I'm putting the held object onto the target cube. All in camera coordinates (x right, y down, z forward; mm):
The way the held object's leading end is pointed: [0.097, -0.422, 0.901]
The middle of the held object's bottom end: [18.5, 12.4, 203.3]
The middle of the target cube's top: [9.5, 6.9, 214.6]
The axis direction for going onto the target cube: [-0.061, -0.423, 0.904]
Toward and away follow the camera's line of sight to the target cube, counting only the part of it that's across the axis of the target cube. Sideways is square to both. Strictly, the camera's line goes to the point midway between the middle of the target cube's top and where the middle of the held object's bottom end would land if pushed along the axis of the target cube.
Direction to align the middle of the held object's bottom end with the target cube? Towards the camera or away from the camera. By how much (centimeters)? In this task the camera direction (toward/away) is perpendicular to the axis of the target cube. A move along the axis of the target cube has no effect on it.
0.2 cm towards

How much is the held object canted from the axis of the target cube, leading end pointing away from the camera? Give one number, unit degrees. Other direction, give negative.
2

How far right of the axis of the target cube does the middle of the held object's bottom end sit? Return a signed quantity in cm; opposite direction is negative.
0.8

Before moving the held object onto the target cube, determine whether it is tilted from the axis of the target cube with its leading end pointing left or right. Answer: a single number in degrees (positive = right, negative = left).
9
